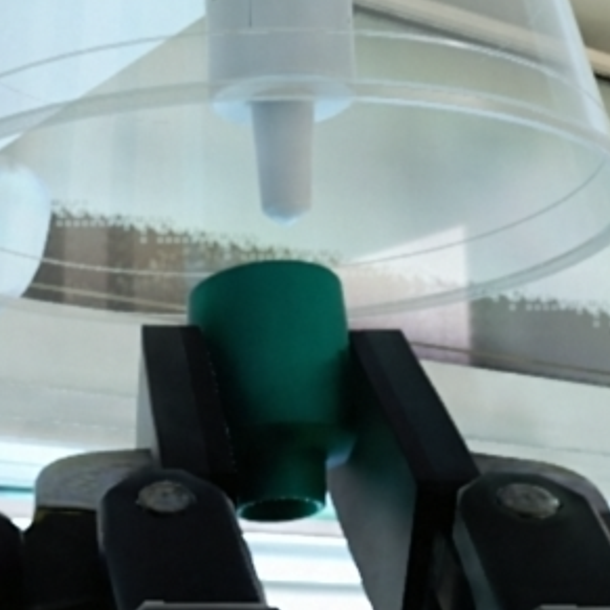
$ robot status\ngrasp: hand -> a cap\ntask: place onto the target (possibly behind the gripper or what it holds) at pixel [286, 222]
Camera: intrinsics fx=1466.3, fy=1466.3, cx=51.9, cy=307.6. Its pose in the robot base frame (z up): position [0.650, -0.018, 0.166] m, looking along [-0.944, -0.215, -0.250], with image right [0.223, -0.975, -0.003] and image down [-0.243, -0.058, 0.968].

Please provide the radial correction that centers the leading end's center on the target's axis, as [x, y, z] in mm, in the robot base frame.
[0.9, -2.9, 0.0]
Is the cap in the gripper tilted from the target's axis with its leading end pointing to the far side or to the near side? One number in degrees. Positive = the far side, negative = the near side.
12
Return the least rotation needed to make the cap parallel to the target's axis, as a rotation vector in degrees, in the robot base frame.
[3, -12, 0]
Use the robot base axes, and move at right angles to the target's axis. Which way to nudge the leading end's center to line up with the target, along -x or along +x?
+x
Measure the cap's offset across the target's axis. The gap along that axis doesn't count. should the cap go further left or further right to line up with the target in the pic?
further right
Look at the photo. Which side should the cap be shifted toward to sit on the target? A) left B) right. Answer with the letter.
B
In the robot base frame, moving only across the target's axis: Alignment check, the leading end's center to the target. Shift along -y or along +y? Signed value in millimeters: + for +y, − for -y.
-2.9
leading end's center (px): (263, 290)
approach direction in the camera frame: [0.00, -0.97, 0.25]
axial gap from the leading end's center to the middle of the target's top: 8.4 mm
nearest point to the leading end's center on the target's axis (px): (289, 289)
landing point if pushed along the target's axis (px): (261, 222)
